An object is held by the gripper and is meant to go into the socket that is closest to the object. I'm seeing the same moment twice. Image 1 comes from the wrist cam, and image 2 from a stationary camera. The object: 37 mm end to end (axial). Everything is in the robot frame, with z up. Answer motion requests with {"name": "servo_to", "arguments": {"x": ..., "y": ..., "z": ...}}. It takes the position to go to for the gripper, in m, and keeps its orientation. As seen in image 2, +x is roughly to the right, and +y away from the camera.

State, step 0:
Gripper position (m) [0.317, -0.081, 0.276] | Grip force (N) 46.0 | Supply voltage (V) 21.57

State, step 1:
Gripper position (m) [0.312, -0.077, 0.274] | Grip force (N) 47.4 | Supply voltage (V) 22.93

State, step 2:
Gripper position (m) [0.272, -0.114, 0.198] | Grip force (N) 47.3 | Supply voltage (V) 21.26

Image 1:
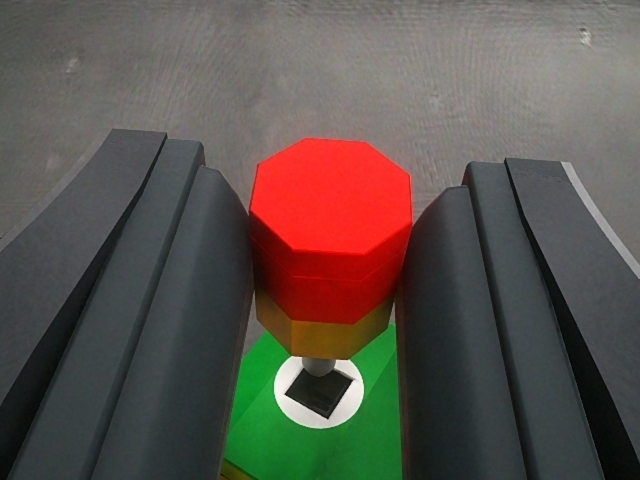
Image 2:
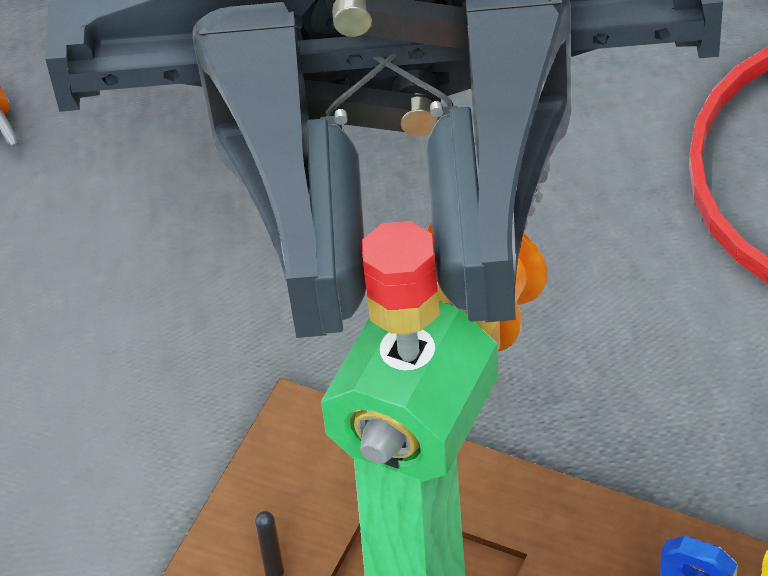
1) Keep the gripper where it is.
{"name": "servo_to", "arguments": {"x": 0.272, "y": -0.114, "z": 0.198}}
